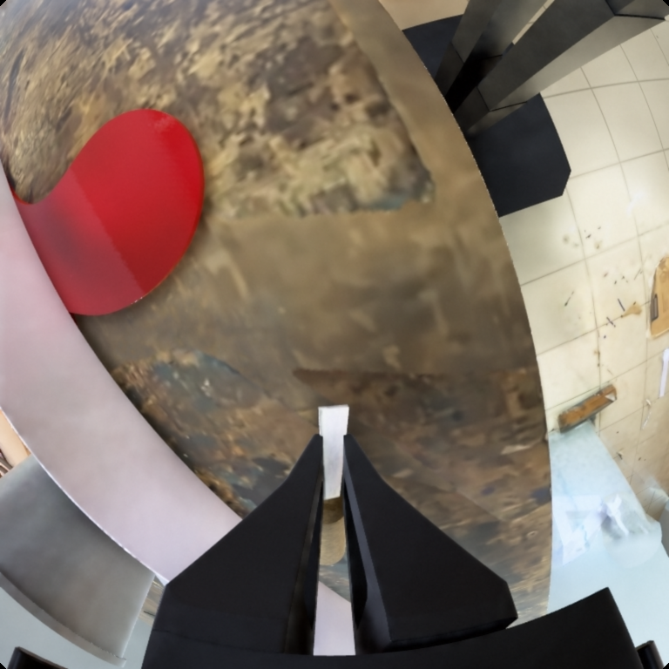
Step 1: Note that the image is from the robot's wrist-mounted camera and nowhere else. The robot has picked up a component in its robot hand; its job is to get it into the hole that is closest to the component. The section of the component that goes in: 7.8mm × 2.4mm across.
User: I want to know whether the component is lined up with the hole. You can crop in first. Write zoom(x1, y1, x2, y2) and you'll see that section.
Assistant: zoom(280, 420, 400, 540)
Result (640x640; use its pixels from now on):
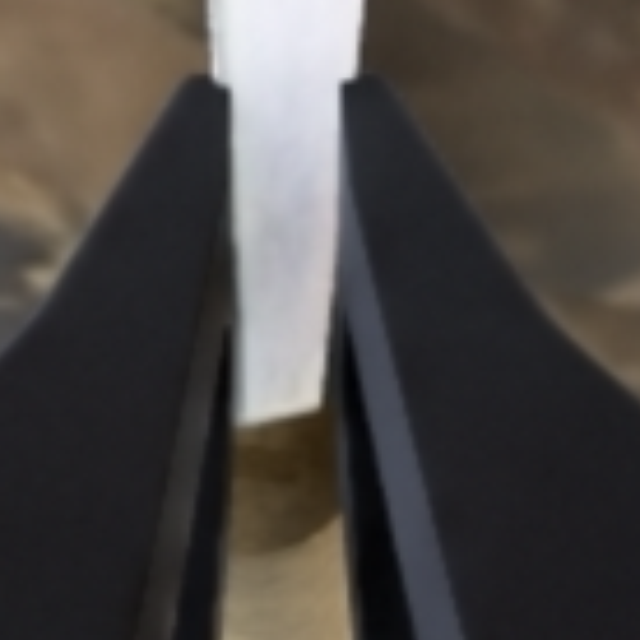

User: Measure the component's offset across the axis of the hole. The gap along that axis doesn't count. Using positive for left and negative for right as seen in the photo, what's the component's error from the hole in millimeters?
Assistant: -2 mm

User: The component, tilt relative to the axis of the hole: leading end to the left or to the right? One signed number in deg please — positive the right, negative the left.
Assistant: -1

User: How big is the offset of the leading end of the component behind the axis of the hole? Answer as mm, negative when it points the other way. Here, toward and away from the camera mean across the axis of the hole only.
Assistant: 0

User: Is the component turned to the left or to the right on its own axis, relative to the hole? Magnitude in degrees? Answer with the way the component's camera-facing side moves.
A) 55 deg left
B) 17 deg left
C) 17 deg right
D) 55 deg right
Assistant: C

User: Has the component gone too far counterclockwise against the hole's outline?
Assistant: Yes

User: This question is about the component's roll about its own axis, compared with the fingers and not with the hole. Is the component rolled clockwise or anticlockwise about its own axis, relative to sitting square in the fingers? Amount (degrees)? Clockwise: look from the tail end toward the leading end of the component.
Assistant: Anticlockwise, 8 deg

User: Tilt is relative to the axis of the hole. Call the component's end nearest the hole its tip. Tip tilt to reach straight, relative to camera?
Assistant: 12° away from the camera.
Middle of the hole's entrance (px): [240, 461]
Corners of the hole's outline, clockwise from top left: [185, 436], [303, 452], [297, 485], [177, 469]
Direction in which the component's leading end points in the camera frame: [-0.02, 0.98, 0.20]
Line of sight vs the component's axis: 49 deg
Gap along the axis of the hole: 5 mm
